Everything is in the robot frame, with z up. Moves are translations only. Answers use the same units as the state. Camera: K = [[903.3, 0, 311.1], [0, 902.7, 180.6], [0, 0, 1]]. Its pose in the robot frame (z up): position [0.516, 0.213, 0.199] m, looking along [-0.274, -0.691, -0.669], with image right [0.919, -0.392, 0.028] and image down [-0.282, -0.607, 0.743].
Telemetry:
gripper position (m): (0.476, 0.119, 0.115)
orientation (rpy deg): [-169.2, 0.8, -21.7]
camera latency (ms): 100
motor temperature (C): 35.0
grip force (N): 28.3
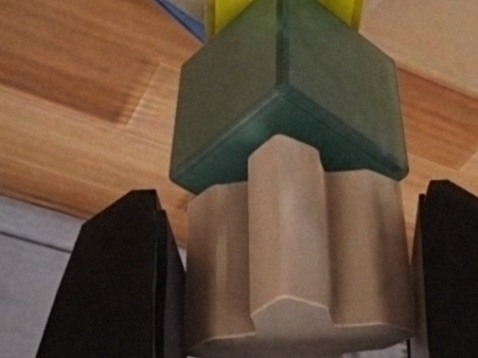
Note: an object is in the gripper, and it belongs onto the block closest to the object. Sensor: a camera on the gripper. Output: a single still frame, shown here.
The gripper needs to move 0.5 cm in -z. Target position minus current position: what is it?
(0.000, 0.000, -0.005)
